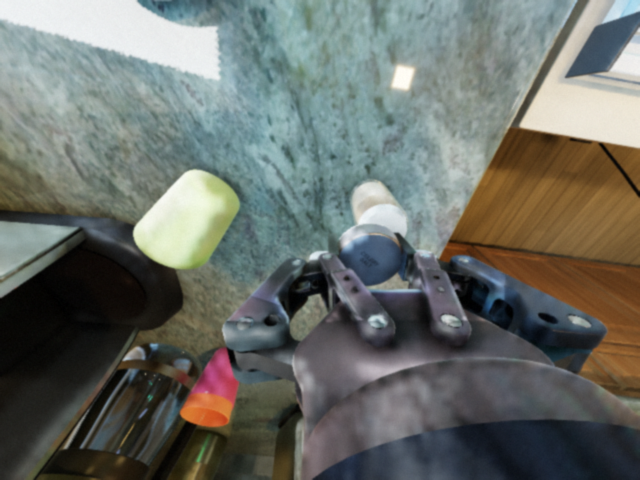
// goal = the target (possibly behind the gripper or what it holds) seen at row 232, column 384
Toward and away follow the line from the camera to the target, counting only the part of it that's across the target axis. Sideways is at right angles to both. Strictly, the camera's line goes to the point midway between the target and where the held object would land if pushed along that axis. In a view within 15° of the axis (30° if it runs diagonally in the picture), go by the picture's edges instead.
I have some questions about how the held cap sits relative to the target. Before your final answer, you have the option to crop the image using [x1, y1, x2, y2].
[300, 170, 460, 330]
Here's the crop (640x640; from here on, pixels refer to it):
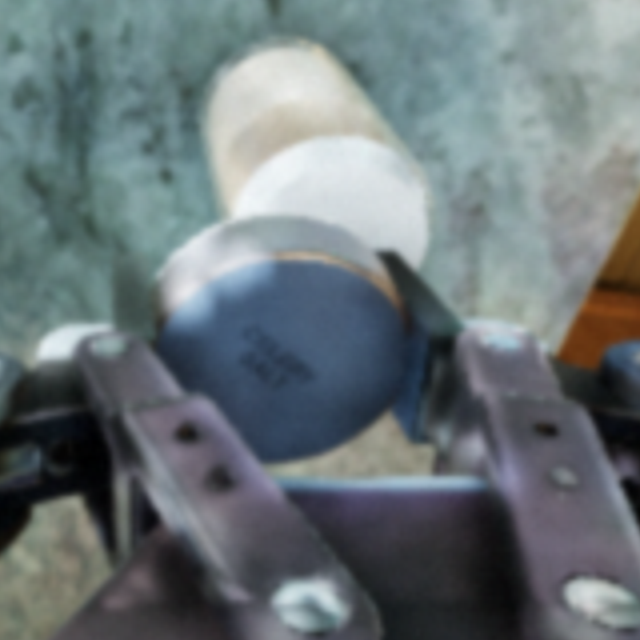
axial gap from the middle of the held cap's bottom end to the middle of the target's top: 2.3 cm
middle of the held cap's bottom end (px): (265, 322)
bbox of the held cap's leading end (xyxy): [142, 210, 391, 418]
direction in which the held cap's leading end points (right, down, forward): [0.03, -0.49, 0.87]
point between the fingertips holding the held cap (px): (249, 293)
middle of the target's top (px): (338, 248)

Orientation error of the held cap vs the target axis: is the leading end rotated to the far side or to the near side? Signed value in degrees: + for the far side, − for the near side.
2

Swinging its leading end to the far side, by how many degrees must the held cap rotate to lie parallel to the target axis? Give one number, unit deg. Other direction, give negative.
-2
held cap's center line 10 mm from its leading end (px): (274, 352)
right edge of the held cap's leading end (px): (388, 279)
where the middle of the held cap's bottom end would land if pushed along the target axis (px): (248, 261)
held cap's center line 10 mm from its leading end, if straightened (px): (274, 354)
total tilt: 2°
